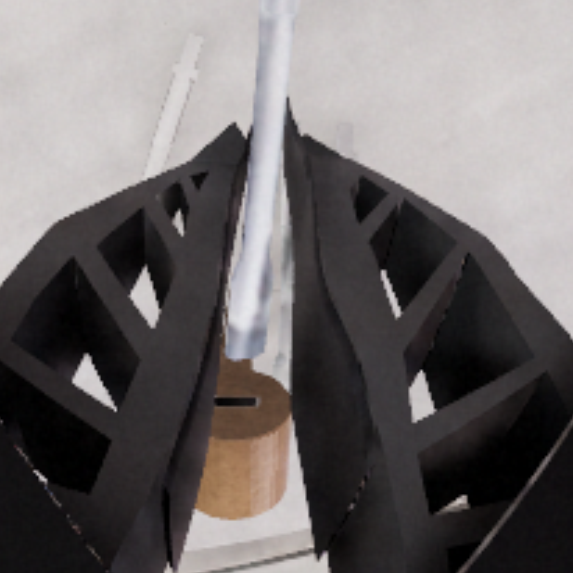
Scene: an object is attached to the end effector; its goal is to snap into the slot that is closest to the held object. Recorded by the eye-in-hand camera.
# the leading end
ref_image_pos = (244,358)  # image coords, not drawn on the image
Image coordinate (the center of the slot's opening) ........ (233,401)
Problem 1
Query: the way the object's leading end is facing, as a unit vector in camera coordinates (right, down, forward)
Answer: [-0.05, 0.87, 0.49]

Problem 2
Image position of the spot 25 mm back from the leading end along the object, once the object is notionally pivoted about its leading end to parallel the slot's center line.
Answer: (244,239)

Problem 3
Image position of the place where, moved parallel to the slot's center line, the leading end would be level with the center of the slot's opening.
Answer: (243,410)

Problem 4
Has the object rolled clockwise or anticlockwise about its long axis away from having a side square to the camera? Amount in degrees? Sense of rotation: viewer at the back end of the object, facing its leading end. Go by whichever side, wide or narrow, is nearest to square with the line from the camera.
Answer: Hard to tell from this view: probably between 8.0° clockwise and 21.0° anticlockwise. I'd look again from closer, or from another side.

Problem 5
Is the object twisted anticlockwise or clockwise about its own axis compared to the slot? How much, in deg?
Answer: Unclear from this view: somewhere between 2.0° clockwise and 26.0° anticlockwise. A closer look or another angle would help.

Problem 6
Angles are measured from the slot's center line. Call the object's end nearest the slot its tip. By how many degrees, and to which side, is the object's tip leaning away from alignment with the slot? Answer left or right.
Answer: 4.4 degrees, left

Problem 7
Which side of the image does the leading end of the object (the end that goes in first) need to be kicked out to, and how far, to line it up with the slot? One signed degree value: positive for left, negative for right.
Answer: -4.4°

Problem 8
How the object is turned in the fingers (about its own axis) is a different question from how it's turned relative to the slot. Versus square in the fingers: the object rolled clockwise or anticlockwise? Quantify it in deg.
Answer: Can't tell exactly from this view: probably between 4.0° anticlockwise and 33.0° anticlockwise. I'd look again from closer, or from another side.

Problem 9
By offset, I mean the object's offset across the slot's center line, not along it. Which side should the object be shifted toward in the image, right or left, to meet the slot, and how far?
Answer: Left, 2.2 mm

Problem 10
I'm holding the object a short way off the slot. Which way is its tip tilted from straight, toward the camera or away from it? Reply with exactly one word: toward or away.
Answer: away

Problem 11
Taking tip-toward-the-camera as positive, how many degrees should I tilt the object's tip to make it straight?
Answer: 6.8 degrees
